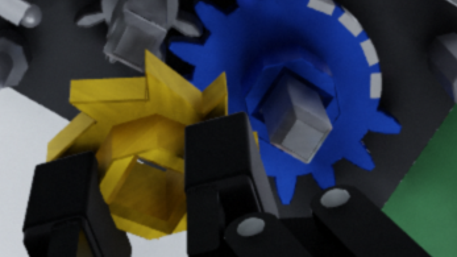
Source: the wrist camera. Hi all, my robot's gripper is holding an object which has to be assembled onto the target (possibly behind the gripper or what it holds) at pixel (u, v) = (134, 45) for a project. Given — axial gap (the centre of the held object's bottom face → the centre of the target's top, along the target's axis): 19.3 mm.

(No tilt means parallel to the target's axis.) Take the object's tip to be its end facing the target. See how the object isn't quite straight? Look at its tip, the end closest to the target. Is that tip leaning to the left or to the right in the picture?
Left

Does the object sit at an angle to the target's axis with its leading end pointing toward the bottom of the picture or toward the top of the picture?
Up

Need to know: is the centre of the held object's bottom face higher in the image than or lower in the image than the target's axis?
Lower

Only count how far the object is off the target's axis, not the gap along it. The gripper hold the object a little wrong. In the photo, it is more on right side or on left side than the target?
Right side

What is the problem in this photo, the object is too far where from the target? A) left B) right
B
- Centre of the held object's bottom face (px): (152, 136)
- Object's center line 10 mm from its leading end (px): (152, 178)
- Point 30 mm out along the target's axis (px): (127, 95)
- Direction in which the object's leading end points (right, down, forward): [0.00, -0.61, 0.79]
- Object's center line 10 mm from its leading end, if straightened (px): (150, 157)
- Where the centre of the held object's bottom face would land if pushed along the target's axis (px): (154, 101)
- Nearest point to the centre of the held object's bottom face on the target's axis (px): (130, 75)
